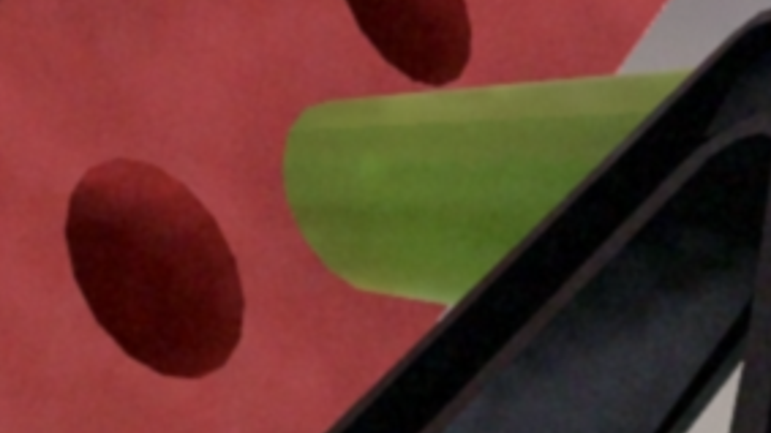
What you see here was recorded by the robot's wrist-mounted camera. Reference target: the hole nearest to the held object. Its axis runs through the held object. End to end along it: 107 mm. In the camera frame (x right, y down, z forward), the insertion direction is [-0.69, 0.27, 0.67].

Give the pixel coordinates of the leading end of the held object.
[337, 197]

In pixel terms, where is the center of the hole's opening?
[157, 268]

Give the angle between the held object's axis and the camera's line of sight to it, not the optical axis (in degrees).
28°

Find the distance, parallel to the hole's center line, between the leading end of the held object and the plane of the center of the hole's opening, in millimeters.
26.4 mm

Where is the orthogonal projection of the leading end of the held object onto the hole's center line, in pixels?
[338, 206]

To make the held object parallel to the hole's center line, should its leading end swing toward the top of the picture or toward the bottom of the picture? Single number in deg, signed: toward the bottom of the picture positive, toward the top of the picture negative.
10

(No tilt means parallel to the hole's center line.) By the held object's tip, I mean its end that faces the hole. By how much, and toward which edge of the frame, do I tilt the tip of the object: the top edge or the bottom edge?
10° toward the bottom edge

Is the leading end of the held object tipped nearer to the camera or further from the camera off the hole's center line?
further

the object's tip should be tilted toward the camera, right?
yes

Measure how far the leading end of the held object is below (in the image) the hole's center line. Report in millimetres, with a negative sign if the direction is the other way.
-0.7

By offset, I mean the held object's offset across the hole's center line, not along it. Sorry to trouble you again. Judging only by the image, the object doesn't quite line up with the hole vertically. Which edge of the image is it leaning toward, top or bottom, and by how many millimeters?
Top, 0.7 mm

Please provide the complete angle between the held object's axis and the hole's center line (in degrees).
15°
